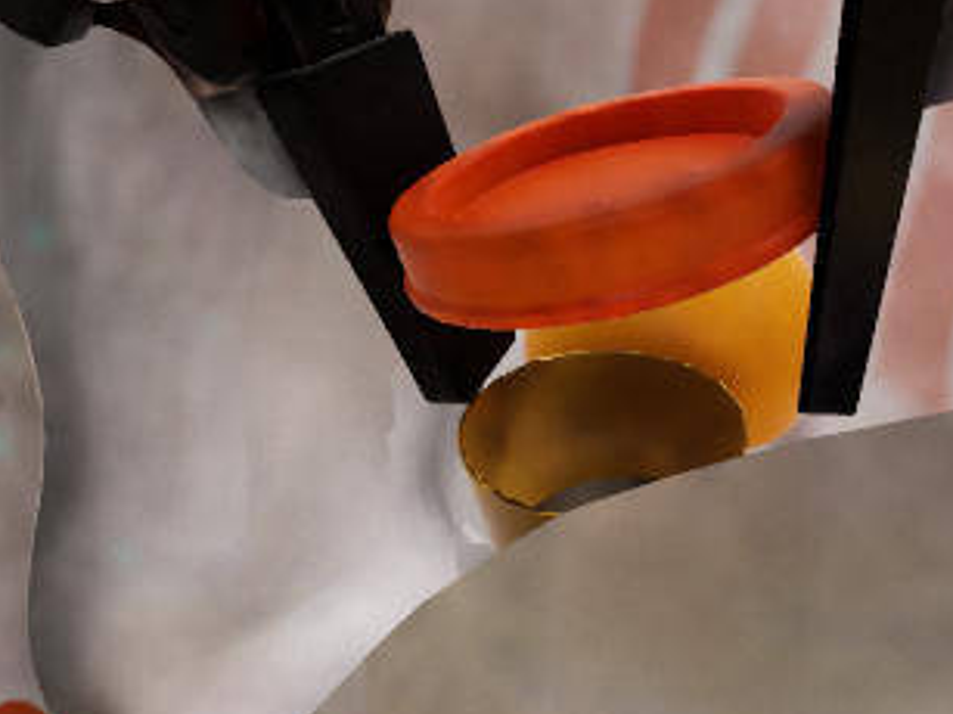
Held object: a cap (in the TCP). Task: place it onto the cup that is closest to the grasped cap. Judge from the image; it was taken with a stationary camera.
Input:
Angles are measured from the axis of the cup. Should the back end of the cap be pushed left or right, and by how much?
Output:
Right, 10°
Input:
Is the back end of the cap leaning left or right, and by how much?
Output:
Left, 10°
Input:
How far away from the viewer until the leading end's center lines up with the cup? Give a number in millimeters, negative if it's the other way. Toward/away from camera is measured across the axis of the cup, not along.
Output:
-4
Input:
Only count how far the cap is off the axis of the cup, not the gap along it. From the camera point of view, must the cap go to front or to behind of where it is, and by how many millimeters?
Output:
To front, 4 mm
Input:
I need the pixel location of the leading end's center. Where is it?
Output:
(610, 226)
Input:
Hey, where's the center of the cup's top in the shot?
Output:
(602, 419)
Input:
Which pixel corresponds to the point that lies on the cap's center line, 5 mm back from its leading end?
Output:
(601, 176)
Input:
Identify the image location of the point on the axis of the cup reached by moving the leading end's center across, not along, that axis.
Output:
(591, 238)
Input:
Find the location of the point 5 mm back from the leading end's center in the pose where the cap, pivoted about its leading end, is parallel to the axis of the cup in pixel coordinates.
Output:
(608, 175)
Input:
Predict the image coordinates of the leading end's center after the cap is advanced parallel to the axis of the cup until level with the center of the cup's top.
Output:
(616, 403)
